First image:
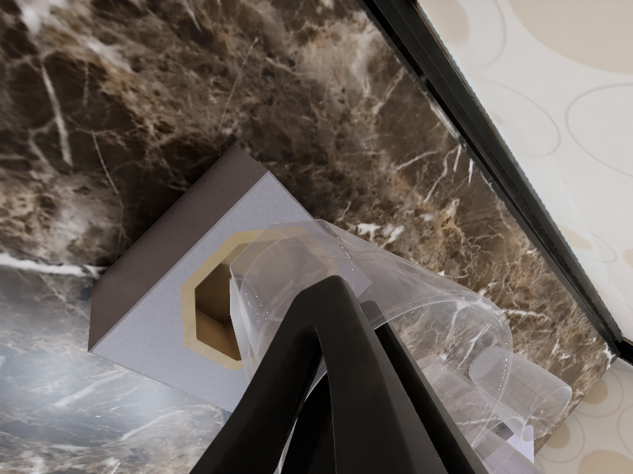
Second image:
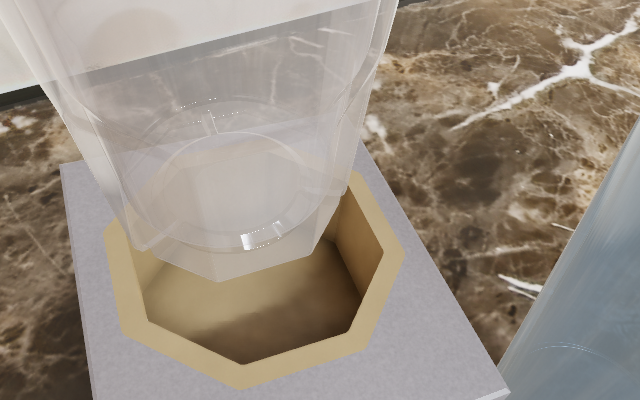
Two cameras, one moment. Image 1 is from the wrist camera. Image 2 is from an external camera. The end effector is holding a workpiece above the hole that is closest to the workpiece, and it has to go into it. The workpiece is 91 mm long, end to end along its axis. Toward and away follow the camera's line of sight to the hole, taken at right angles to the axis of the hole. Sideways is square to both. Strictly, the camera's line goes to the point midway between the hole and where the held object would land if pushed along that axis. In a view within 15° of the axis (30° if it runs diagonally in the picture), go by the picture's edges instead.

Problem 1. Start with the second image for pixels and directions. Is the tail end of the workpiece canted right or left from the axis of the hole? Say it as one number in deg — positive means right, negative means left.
-3

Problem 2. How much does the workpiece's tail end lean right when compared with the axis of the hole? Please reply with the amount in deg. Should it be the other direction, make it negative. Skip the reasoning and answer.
-3

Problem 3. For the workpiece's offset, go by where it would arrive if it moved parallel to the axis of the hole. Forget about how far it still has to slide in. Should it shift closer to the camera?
Yes

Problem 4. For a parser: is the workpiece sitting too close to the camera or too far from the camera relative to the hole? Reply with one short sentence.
It is too far from the camera.

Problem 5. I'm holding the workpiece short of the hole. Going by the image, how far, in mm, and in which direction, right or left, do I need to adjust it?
6.6 mm, right

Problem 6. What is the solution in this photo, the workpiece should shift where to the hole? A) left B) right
B
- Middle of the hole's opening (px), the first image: (265, 301)
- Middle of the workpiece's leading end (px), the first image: (292, 279)
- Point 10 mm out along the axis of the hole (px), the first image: (272, 313)
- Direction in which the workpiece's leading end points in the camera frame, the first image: [-0.42, -0.36, 0.83]
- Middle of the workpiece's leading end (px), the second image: (233, 187)
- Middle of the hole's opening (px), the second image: (256, 242)
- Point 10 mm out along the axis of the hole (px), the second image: (256, 221)
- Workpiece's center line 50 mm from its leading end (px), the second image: (215, 44)
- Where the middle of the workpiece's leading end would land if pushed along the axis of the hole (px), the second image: (233, 198)
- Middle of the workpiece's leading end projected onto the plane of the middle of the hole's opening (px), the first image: (288, 274)
